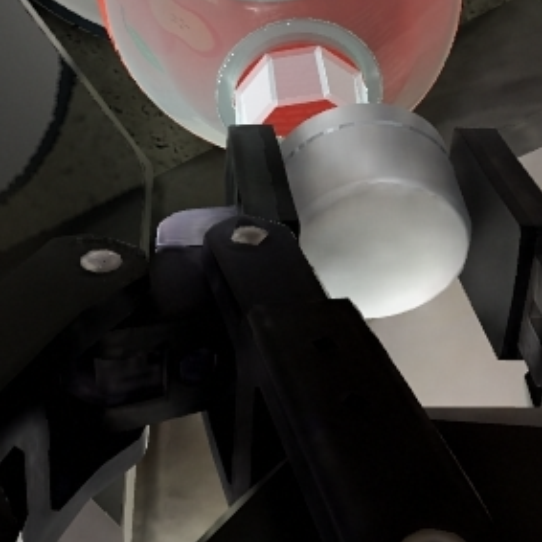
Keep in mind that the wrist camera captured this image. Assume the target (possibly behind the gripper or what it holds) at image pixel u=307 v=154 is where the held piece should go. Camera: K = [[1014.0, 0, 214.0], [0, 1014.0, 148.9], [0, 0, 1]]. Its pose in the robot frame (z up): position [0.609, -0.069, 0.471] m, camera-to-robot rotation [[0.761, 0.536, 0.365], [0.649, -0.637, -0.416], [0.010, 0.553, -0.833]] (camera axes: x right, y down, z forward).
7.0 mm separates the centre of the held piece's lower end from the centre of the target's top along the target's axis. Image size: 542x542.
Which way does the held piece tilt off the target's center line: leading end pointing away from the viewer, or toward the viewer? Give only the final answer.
Toward
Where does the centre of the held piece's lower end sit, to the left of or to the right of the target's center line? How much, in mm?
7.8 mm right
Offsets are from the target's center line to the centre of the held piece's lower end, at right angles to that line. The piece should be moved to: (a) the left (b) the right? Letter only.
a
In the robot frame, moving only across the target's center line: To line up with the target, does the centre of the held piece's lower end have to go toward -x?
Yes
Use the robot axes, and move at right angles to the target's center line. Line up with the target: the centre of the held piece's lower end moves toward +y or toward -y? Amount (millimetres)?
5.4 mm -y
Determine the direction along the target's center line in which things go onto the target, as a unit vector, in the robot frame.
[0.00, 0.00, -1.00]
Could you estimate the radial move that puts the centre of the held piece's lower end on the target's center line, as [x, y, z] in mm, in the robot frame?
[-5.8, -5.4, 0.0]
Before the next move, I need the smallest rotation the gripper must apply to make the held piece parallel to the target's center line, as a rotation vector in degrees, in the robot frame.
[-2, -5, 0]
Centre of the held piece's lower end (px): (357, 175)
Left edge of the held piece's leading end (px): (268, 192)
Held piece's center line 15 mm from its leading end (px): (372, 235)
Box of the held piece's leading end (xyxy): [267, 101, 448, 241]
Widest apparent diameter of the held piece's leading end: 183 px
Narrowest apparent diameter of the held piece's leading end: 137 px
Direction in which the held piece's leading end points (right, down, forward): [-0.04, -0.62, 0.78]
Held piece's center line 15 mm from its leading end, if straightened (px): (369, 229)
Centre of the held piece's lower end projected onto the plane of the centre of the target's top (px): (352, 152)
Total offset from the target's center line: 7.9 mm
